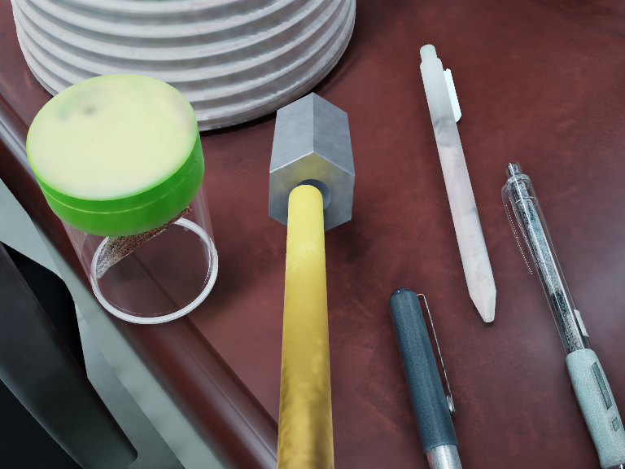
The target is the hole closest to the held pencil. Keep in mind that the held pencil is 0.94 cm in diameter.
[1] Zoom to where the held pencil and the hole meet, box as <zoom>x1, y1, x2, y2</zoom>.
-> <zoom>260, 140, 390, 270</zoom>
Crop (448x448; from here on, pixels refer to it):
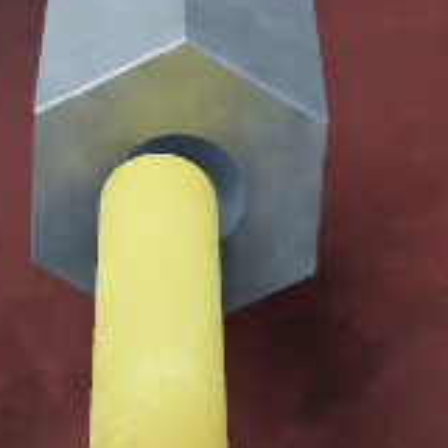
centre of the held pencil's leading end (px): [158, 206]
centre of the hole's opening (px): [177, 195]
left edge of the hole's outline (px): [110, 194]
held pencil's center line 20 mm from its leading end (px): [158, 331]
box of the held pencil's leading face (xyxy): [100, 153, 217, 257]
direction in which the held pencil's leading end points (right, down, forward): [-0.01, -0.50, 0.87]
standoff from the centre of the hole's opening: 2.0 mm
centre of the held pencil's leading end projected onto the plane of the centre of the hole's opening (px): [158, 195]
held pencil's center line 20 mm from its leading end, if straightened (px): [156, 325]

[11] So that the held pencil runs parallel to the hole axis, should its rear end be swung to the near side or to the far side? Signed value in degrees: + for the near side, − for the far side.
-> 1

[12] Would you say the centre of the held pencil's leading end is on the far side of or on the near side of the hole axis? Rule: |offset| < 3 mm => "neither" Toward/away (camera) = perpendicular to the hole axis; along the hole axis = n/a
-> neither
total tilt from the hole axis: 1°
